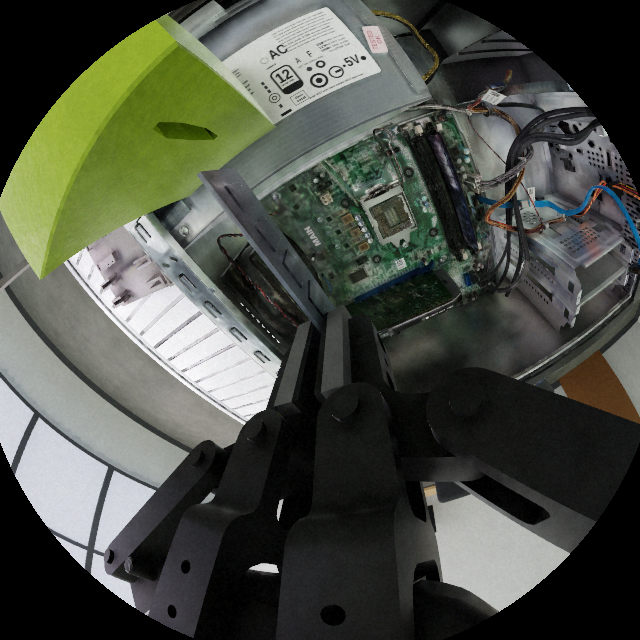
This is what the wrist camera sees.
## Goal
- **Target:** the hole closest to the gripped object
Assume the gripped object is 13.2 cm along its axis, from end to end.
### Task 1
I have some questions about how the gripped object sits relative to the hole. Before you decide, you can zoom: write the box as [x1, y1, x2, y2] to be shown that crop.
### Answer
[110, 120, 370, 380]
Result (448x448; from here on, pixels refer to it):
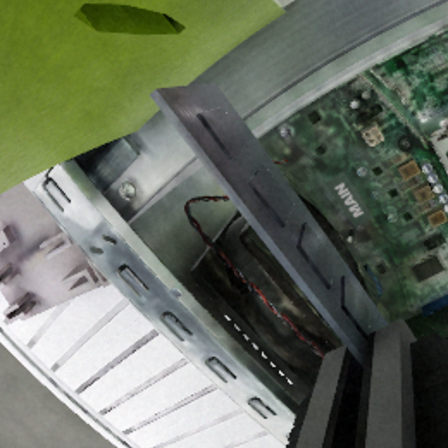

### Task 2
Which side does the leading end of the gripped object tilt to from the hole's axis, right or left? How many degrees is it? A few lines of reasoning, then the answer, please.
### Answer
Leading end at [188, 87]
50 mm back along its center line: [346, 300]
If it were straight, that would be at [349, 298]
The difference has a component of 3.0 px left
At about 5.05 px/mm, that's 3.0 / 5.05 = 0.6 mm
Its rear end leans asin(0.6 / 50) = 1° that way, so its leading end points right
Answer: Right, 1°

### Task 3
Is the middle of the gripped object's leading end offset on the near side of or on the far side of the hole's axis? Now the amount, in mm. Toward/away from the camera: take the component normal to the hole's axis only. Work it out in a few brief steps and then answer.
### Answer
Leading end at [188, 87], hole at [141, 22]
Gap along the axis ≈ 8.4 mm
Pushed straight in, it lands at [161, 52]
Its miss has a component of 35.3 px to the far side
Scale that way ≈ 2.04 px/mm
Offset = 35.3 / 2.04 = 17.3 mm
Answer: Far side, 17.3 mm

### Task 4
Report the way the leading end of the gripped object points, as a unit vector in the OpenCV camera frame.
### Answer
[-0.51, -0.67, -0.54]

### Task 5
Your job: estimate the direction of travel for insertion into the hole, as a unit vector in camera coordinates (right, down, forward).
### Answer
[-0.52, -0.67, -0.53]

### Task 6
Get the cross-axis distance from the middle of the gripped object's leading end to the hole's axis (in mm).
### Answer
17.3 mm
